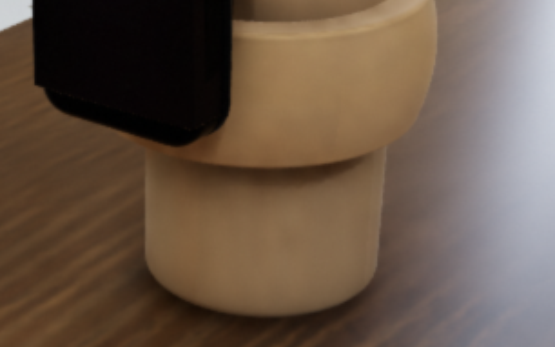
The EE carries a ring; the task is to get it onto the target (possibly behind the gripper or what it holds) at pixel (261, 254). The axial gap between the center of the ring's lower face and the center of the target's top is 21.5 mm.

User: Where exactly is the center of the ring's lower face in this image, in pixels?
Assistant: (252, 97)
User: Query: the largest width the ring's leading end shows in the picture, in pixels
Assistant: 339
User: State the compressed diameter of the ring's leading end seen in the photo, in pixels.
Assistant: 136
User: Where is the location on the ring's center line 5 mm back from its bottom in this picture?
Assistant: (254, 58)
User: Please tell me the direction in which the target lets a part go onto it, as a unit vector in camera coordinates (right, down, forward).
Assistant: [-0.04, 0.88, 0.47]
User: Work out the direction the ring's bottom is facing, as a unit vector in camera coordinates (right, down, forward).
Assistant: [-0.04, 0.88, 0.48]
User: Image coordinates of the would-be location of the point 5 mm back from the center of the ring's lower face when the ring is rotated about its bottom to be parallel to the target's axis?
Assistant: (254, 58)
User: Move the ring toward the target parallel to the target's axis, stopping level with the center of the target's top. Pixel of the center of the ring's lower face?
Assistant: (246, 253)
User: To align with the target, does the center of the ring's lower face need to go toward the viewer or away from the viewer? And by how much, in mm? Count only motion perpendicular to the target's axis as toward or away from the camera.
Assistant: 0 mm
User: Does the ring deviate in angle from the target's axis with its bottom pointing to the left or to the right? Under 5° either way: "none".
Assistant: none
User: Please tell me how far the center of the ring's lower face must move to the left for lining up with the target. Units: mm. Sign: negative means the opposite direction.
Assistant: -2
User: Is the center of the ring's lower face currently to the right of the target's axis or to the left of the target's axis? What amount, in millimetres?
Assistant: 2 mm left
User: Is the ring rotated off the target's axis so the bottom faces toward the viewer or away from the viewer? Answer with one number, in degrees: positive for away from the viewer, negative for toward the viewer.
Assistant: 0
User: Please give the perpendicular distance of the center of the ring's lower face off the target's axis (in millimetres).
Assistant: 2
